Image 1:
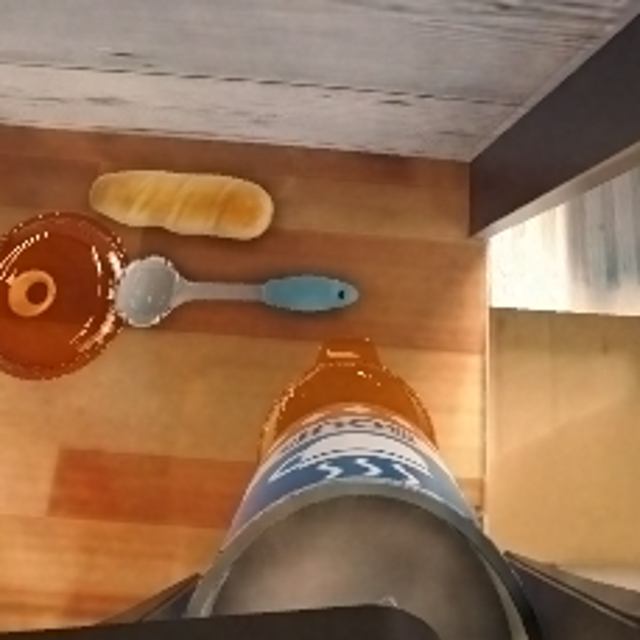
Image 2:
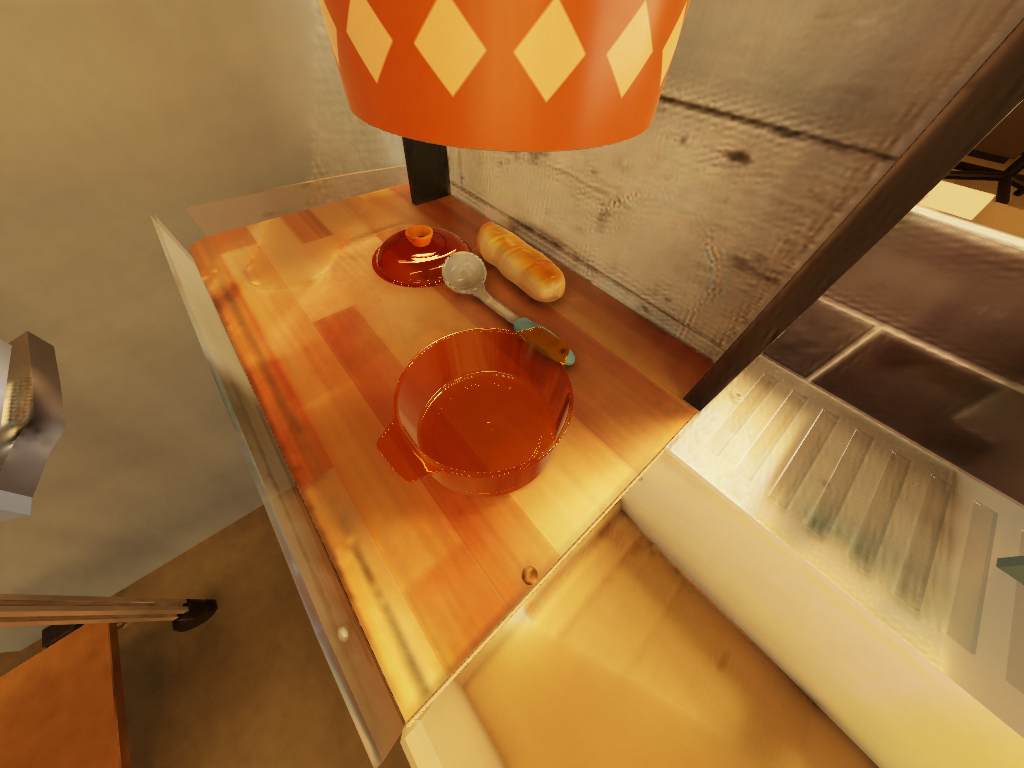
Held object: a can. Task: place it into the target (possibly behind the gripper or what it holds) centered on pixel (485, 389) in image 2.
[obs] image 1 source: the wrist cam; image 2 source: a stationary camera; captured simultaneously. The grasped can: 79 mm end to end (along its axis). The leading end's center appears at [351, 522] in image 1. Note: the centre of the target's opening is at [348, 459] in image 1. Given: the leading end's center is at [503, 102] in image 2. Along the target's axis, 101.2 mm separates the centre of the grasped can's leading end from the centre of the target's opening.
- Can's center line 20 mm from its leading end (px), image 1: [353, 552]
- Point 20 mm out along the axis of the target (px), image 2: [483, 362]
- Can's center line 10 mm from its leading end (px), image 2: [504, 34]
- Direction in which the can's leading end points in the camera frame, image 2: [-0.04, 0.60, 0.80]
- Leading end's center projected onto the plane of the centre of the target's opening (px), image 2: [500, 376]
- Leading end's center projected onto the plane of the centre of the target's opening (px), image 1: [347, 433]

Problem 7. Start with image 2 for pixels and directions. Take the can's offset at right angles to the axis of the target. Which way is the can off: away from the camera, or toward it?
away

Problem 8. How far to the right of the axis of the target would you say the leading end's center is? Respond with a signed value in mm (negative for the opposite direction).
7.6

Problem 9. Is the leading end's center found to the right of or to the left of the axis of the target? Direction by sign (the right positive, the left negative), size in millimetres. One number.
7.6

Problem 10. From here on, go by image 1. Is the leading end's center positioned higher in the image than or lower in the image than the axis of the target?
Higher

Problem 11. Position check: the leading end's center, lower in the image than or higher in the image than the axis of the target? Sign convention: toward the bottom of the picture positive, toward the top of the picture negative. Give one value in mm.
-10.6
